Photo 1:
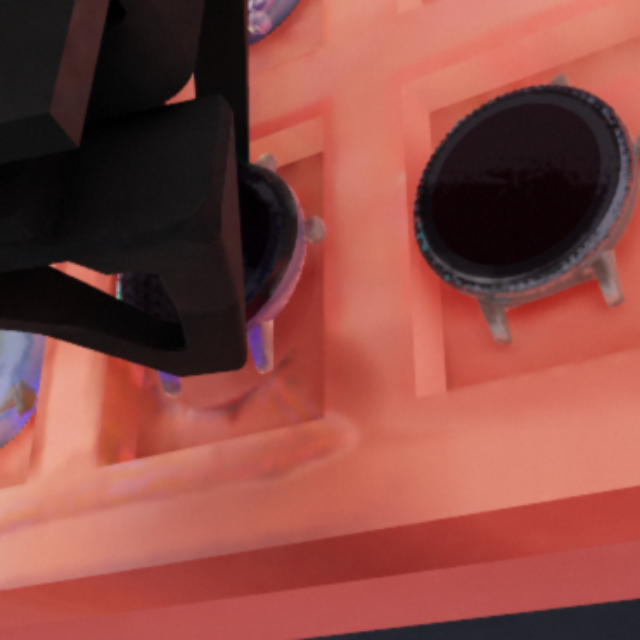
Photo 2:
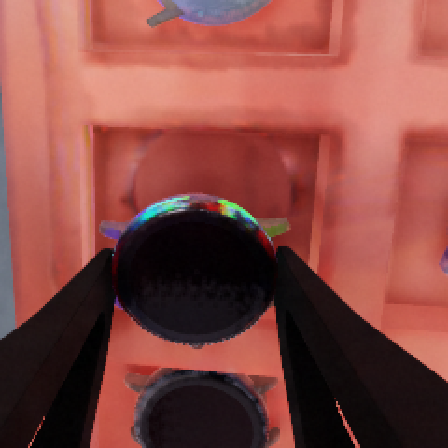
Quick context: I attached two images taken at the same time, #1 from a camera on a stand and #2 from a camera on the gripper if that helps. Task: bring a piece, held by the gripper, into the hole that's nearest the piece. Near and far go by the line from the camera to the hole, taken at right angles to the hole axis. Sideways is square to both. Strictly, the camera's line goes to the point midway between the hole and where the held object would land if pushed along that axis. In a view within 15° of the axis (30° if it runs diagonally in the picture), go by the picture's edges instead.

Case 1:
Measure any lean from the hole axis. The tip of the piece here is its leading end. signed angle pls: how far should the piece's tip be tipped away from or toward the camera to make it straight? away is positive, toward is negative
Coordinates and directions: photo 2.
+3°

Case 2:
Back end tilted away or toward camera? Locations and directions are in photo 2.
away

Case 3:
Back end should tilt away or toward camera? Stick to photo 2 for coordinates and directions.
toward

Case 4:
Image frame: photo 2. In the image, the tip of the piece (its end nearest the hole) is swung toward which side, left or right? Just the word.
left

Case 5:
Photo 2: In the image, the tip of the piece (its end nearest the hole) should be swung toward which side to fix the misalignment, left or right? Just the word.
right

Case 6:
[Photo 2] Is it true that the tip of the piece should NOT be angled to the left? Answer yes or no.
yes

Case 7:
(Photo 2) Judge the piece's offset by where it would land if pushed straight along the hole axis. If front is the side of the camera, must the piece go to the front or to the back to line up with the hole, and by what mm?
To the front, 7.0 mm.

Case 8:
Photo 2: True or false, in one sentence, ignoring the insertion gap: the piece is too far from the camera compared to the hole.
True, it is too far from the camera.

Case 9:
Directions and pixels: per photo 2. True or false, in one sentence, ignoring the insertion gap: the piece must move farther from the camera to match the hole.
False, it must not move farther from the camera.
